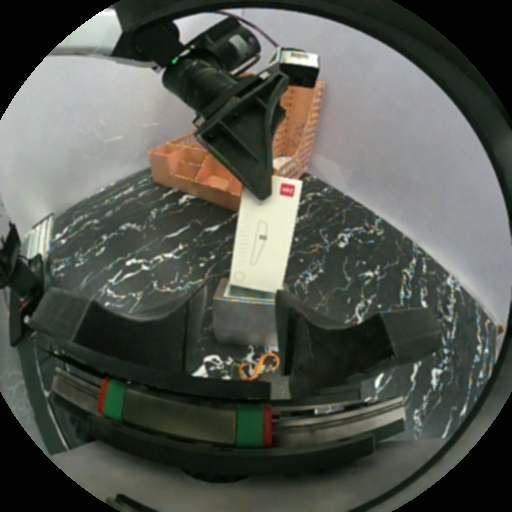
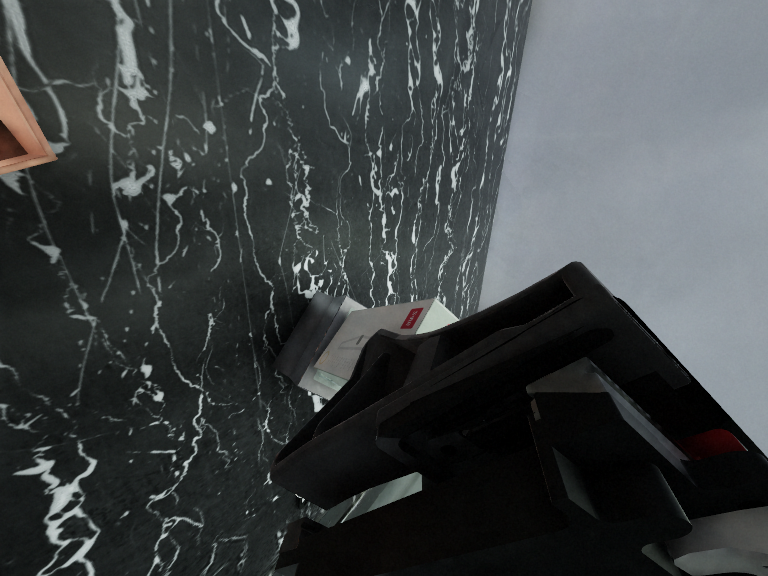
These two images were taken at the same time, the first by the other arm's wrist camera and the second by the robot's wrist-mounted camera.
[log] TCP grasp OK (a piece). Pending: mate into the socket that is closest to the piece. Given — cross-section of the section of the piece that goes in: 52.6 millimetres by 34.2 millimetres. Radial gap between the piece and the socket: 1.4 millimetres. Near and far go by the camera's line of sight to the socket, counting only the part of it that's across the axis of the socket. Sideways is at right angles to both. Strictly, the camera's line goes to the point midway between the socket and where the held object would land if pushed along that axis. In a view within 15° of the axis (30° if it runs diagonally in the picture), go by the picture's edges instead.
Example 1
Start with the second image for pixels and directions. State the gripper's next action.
Tilt the piece's back end 2.9 deg down in the image, pivoting on its leading end. Roll it 7.5 deg counterclockwise, as seen from its back end. Move the piece 1.4 mm down in the image and 7.1 mm away from the camera. Then guide it straight in.
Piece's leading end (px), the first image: (256, 283)
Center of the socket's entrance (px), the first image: (255, 290)
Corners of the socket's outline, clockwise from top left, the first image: (231, 282), (279, 286), (284, 300), (227, 295)
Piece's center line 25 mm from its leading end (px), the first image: (260, 261)
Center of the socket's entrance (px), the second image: (354, 353)
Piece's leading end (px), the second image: (349, 350)
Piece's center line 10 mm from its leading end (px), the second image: (354, 351)
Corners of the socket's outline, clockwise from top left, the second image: (351, 312), (387, 333), (357, 395), (318, 376)
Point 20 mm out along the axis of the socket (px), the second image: (363, 356)
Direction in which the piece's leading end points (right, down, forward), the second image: [-0.47, 0.12, 0.88]
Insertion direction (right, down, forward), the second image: [-0.43, 0.08, 0.90]
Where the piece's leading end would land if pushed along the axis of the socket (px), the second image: (347, 349)
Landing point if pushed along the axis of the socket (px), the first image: (255, 288)
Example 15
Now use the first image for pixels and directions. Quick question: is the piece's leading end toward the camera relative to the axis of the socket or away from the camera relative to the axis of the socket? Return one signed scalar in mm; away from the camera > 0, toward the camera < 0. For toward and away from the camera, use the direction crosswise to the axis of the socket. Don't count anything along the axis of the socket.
+7.2
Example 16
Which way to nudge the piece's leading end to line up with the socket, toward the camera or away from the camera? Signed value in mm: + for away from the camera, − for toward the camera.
-7.2
